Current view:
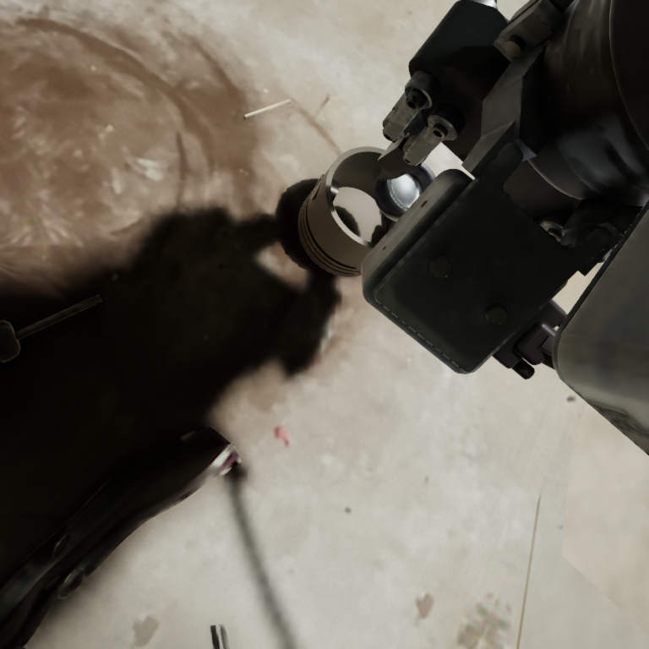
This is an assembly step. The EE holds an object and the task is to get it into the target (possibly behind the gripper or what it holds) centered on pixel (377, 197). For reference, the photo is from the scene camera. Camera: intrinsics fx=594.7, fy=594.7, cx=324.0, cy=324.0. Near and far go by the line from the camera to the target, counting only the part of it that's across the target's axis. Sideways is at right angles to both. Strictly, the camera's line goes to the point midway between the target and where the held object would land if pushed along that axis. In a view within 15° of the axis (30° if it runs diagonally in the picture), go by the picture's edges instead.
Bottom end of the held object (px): [398, 195]
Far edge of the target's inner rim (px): [406, 169]
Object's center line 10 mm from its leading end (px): [407, 188]
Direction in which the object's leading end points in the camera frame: [-0.38, 0.16, 0.91]
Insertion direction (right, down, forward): [-0.34, 0.23, 0.91]
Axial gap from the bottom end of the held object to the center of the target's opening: 18.0 mm
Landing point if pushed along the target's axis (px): [383, 209]
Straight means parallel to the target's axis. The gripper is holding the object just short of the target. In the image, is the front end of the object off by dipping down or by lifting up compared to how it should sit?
up
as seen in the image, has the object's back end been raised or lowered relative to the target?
it's been lowered.
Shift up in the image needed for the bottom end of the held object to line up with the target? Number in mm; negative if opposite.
7.1
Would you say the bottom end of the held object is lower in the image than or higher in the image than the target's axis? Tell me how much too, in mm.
Lower, 7.1 mm
